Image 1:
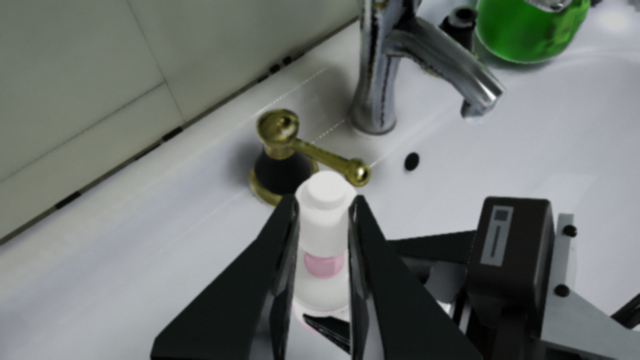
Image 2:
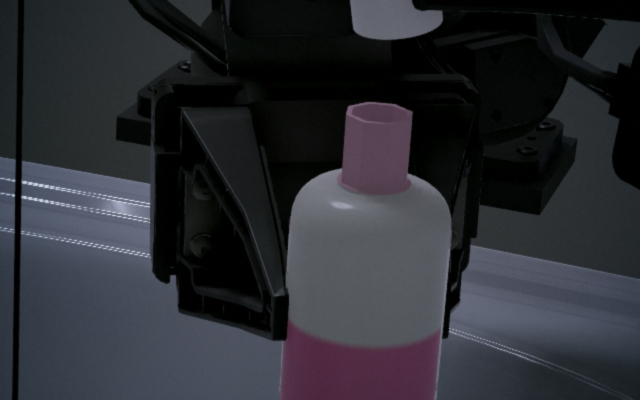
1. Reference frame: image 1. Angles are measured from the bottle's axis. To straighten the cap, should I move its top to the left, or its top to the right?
Top to the left

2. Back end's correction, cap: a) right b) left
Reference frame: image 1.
b

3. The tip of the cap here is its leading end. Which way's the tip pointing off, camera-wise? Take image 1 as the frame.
Toward the camera.

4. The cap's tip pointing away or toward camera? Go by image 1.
toward

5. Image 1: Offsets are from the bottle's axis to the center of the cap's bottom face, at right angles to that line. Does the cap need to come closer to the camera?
No.

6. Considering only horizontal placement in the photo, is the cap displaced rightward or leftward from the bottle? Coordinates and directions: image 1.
It's displaced rightward.

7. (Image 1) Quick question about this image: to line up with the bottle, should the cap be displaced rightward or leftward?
It should be displaced leftward.
